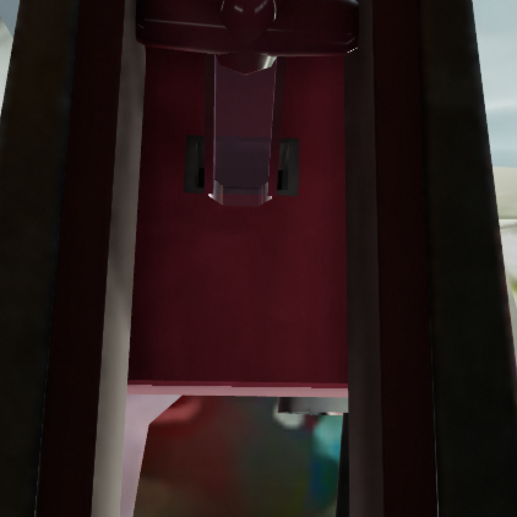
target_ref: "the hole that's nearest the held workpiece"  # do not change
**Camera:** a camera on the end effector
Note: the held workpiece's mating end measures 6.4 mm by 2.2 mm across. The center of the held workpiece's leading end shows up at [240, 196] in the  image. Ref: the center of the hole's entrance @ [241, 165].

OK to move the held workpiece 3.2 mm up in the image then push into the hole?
No. Tilt the held workpiece's tail end 21° down in the image, pivoting on its leading end. Then make that move, and push it straight in.
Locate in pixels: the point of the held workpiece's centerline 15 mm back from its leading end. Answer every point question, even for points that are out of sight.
[244, 100]
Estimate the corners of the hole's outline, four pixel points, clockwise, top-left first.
[196, 140], [288, 143], [287, 190], [194, 187]
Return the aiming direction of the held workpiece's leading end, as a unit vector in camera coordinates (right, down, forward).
[-0.07, 0.66, 0.75]
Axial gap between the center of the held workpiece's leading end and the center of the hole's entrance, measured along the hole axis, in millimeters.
Unclear when looking along the axis: roughly 0 to 5 mm. A side view would settle it.
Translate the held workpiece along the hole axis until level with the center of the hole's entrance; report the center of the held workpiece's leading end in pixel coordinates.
[240, 199]
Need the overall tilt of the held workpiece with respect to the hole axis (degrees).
21
